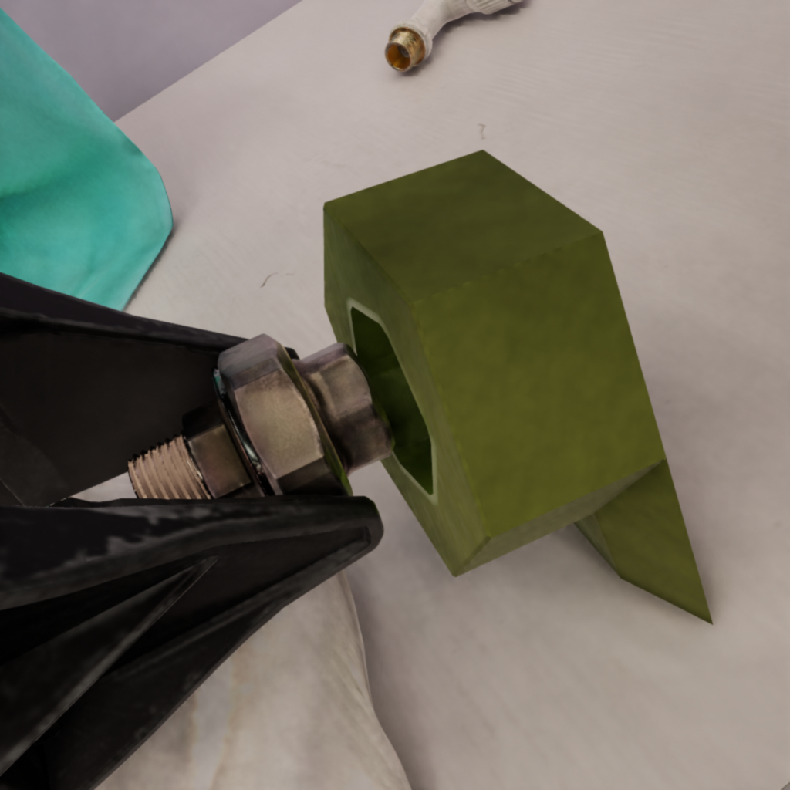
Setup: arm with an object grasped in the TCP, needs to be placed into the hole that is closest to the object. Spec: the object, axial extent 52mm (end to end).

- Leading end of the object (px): [370, 394]
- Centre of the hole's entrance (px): [390, 400]
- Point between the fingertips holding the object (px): [323, 415]
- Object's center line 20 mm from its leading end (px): [286, 434]
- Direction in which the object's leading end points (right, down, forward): [0.89, -0.43, 0.13]
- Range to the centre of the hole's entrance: 17.7 cm
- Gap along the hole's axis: 4.4 mm
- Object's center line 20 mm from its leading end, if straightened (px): [284, 428]
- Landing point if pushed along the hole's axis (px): [388, 387]
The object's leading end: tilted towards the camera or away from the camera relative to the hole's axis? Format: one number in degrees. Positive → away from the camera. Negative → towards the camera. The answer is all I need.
-5.0
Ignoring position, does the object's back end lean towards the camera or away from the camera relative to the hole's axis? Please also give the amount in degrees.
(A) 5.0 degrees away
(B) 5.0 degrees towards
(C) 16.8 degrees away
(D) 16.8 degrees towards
A
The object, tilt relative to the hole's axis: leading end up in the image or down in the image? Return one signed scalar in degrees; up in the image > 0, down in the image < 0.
+3.7
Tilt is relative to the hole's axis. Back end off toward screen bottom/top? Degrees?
Toward screen bottom, 3.7°
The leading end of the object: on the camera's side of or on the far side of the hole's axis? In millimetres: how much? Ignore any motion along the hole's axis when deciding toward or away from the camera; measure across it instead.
2.9 mm to the camera's side
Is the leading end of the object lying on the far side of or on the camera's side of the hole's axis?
Camera's side
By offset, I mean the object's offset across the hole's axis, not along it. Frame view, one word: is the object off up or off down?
up
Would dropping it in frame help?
Yes
